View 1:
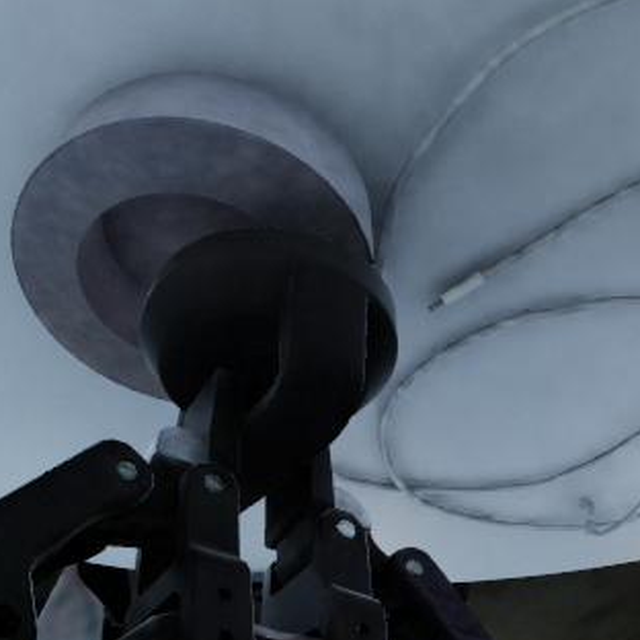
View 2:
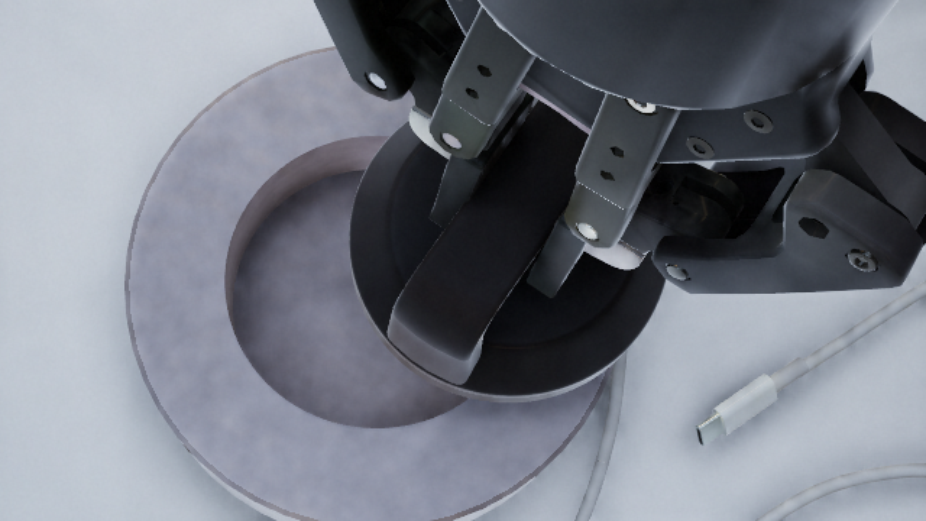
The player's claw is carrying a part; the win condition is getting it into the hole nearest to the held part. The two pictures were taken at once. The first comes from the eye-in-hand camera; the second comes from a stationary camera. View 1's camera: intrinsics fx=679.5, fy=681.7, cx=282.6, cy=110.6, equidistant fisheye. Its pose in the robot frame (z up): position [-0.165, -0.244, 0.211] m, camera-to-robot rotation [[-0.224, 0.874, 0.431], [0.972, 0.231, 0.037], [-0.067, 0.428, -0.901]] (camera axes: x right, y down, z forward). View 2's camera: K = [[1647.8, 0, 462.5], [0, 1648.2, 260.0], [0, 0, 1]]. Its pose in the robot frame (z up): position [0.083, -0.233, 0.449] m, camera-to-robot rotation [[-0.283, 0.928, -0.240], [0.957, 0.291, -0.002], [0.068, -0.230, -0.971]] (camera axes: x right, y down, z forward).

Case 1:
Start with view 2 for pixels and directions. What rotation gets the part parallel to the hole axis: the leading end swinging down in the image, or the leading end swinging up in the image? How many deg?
down, 1°
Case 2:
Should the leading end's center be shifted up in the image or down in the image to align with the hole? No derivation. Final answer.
down
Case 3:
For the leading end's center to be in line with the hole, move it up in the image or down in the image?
down
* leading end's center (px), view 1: (270, 324)
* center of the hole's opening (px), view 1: (185, 287)
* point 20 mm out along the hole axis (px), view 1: (174, 326)
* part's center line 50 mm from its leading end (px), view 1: (253, 456)
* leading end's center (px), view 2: (507, 249)
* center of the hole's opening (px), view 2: (378, 278)
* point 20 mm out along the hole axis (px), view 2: (379, 260)
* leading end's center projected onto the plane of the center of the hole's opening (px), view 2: (499, 268)
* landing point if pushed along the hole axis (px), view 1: (275, 280)
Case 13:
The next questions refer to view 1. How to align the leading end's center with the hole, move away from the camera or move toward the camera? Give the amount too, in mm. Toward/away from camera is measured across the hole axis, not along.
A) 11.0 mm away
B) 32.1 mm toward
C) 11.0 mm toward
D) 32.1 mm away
A
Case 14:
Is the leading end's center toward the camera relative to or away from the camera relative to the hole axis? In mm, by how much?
toward, 11.0 mm
